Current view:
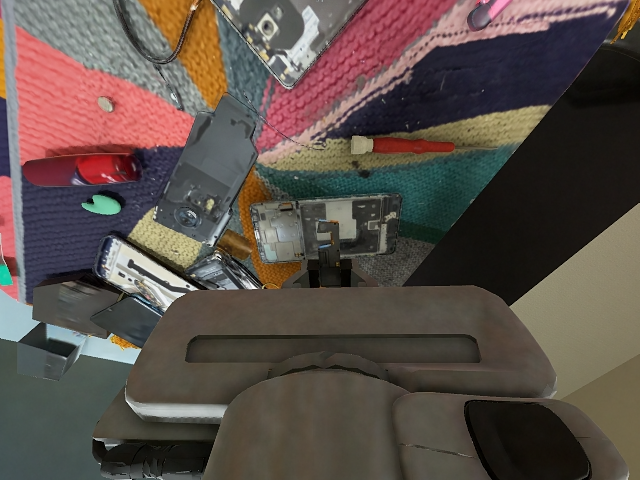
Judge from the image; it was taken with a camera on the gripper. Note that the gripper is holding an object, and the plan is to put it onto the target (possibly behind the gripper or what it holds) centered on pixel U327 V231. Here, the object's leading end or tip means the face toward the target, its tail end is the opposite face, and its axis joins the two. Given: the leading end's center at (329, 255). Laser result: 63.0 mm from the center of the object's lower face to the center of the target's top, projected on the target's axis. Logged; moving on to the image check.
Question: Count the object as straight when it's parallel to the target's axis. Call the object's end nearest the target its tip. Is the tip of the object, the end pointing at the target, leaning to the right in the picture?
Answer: Yes

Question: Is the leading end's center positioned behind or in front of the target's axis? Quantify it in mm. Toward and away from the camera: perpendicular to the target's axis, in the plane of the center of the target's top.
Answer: In front, 12.9 mm

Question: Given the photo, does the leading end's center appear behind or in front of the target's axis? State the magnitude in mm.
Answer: In front, 12.9 mm

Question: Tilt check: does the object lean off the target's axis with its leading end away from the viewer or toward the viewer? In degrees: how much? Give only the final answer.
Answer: Away, 1°
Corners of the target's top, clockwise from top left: (247, 202), (404, 192), (395, 256), (261, 264)
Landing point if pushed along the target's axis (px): (325, 220)
